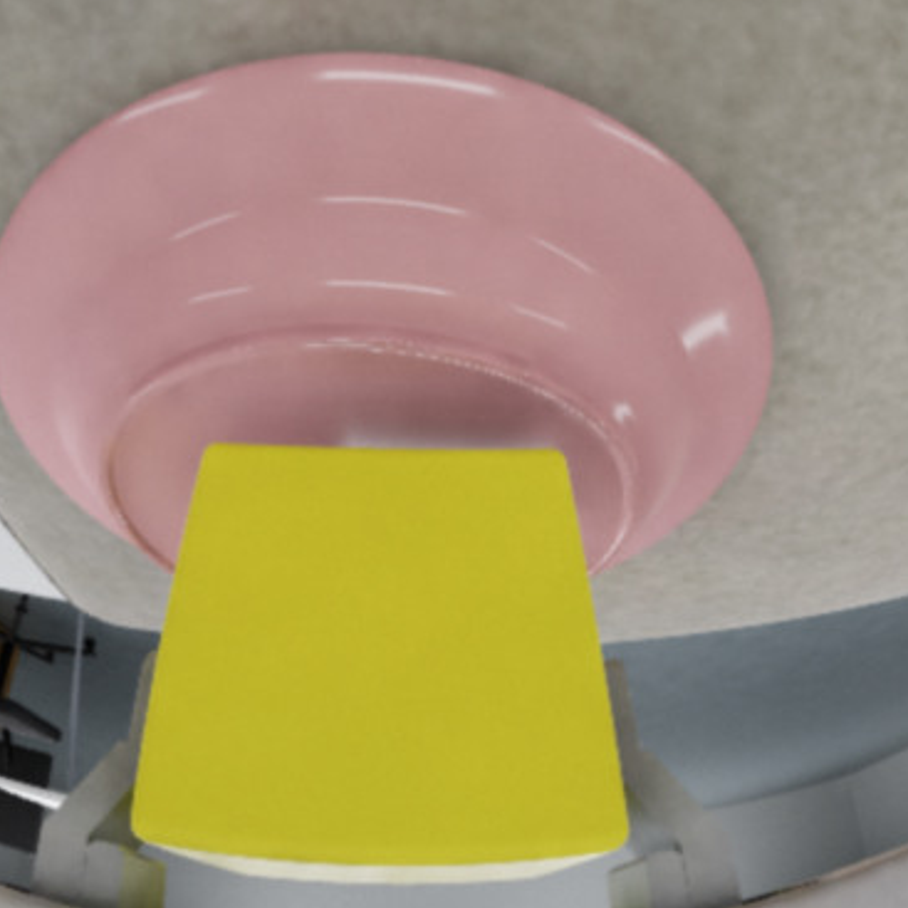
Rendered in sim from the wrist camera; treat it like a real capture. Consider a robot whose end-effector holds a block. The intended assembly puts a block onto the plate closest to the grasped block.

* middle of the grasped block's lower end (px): (386, 540)

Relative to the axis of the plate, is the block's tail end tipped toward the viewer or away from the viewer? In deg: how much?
toward, 2 deg
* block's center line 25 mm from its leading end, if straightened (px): (382, 661)
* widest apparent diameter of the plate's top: 517 px
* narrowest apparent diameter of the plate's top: 278 px
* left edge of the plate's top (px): (118, 507)
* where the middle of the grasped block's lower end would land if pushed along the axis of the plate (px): (387, 484)
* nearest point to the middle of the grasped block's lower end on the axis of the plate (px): (362, 583)
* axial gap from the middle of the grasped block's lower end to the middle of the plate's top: 13.3 mm

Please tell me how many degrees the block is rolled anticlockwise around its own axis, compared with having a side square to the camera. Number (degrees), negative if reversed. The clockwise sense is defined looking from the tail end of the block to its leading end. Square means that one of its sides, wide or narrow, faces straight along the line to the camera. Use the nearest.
+2
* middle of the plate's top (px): (364, 531)
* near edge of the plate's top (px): (370, 346)

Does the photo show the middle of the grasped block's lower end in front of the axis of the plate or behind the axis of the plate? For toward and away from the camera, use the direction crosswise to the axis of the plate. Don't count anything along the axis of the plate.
in front

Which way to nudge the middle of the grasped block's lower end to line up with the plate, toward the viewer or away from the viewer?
away
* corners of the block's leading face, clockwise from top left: (205, 436), (564, 442), (515, 605), (261, 601)
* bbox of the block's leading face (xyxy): [205, 436, 564, 605]
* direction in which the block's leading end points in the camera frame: [-0.04, -0.64, 0.77]
